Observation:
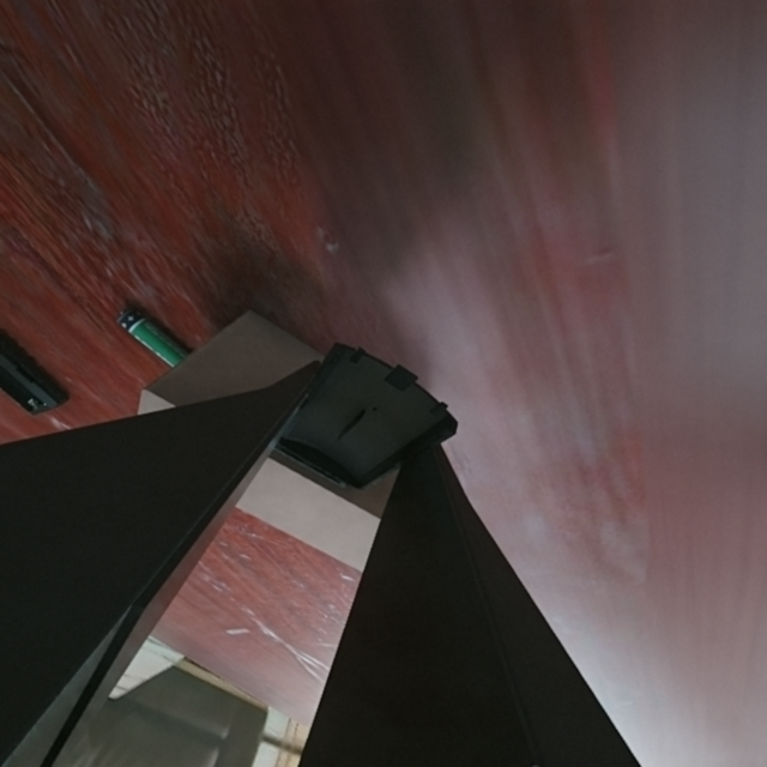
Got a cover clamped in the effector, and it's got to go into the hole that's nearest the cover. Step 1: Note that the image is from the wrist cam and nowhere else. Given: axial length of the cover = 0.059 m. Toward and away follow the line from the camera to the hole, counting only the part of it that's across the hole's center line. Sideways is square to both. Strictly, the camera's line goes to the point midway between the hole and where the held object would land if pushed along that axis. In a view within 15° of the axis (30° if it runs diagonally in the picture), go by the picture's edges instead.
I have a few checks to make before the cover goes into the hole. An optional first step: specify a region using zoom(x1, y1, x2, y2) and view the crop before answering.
zoom(200, 250, 500, 550)
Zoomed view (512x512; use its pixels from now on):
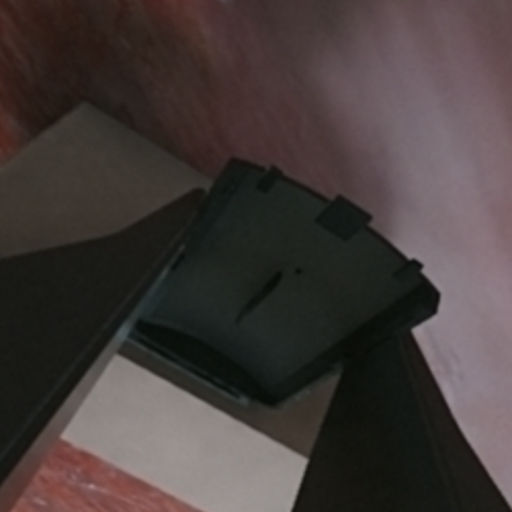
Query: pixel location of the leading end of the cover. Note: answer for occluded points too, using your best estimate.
x=207, y=357
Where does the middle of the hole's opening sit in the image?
x=169, y=337
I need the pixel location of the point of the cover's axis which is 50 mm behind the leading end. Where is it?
x=319, y=247
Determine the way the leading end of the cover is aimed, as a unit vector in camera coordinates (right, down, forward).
[-0.47, 0.49, 0.73]
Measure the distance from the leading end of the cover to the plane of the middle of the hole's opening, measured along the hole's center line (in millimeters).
3 mm
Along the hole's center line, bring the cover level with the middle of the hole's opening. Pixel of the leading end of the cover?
x=201, y=365
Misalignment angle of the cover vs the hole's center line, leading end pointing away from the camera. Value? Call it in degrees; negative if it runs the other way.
13
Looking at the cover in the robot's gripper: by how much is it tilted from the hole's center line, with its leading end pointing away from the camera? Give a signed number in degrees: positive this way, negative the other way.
13
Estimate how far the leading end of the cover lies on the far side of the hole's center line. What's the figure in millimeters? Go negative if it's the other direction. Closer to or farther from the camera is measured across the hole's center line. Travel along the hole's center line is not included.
-1
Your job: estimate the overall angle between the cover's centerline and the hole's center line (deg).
13 degrees
